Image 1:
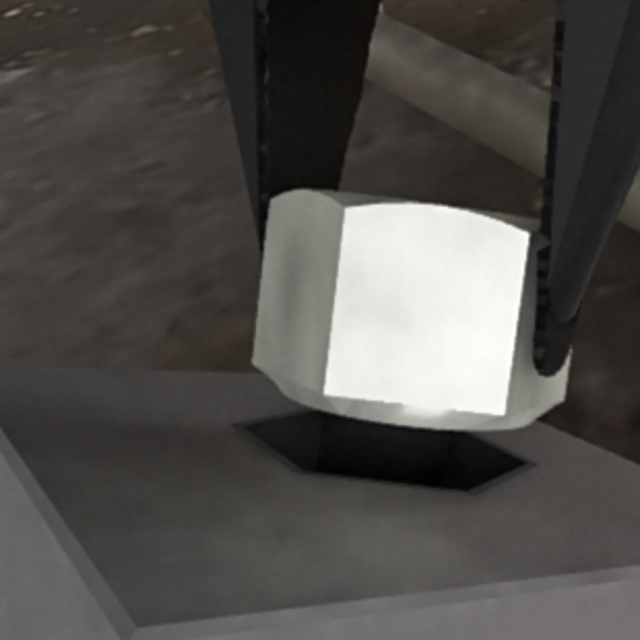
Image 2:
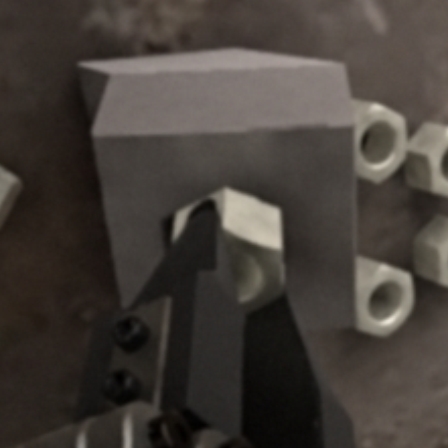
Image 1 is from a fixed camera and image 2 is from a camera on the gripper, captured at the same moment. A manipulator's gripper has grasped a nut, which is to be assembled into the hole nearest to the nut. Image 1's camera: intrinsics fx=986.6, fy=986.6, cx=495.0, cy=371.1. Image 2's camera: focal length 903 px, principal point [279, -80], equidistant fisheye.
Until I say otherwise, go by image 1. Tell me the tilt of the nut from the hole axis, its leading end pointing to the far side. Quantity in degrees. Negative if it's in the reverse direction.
-3
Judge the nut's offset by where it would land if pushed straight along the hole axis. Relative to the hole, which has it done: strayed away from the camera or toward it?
toward
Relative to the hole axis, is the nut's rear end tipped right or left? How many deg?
1 degree left
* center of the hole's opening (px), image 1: [387, 445]
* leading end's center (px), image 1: [408, 402]
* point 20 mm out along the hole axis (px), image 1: [423, 199]
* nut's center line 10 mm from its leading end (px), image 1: [425, 264]
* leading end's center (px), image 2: [230, 229]
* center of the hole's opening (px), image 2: [216, 243]
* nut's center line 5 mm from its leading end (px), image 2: [229, 245]
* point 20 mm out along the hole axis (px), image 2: [212, 307]
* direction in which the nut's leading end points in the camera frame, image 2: [-0.01, -0.35, 0.94]
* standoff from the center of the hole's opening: 5.5 mm
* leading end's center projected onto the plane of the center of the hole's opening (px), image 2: [231, 212]
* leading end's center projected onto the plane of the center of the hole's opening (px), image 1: [397, 475]
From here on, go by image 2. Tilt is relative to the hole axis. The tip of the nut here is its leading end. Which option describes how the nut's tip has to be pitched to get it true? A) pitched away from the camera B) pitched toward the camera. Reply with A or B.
A
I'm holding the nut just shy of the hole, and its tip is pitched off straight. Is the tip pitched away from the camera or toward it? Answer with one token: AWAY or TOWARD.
TOWARD
